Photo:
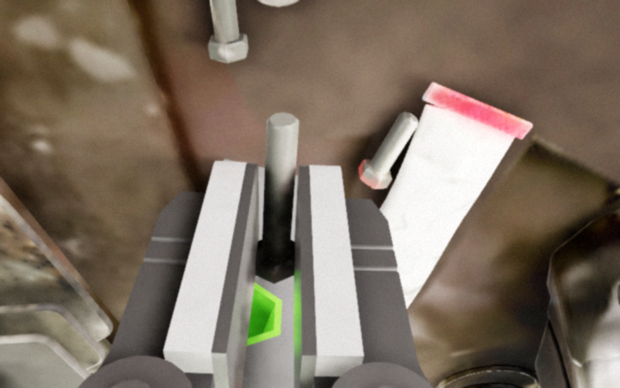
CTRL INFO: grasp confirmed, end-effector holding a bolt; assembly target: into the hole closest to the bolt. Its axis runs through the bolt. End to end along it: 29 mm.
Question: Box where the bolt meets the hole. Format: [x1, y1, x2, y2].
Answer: [160, 40, 480, 360]
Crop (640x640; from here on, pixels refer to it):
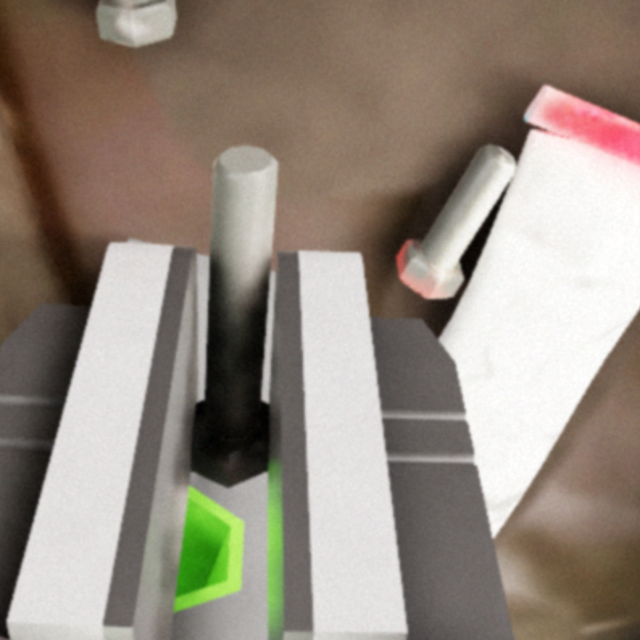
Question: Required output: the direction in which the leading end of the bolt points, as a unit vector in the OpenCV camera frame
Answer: [-0.07, 0.84, 0.55]
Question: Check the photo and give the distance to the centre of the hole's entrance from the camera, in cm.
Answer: 10.5 cm
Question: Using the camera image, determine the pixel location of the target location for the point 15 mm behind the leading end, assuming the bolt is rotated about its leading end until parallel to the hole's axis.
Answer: (274, 340)
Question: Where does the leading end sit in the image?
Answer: (229, 456)
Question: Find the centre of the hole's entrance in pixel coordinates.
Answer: (173, 543)
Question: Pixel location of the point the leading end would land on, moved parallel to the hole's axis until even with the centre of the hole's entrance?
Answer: (195, 547)
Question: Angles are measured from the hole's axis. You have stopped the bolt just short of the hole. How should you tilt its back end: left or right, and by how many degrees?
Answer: Right, 14°
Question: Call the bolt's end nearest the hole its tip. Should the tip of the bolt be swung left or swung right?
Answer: It should be swung left.
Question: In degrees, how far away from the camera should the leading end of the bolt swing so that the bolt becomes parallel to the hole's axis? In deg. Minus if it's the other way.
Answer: 5
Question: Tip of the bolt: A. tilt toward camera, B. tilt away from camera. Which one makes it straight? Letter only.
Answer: B
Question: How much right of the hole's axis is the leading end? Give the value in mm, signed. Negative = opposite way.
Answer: 2.2
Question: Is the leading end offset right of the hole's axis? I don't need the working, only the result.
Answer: yes
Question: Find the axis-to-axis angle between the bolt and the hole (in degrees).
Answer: 15
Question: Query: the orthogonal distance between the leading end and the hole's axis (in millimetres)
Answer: 2.2
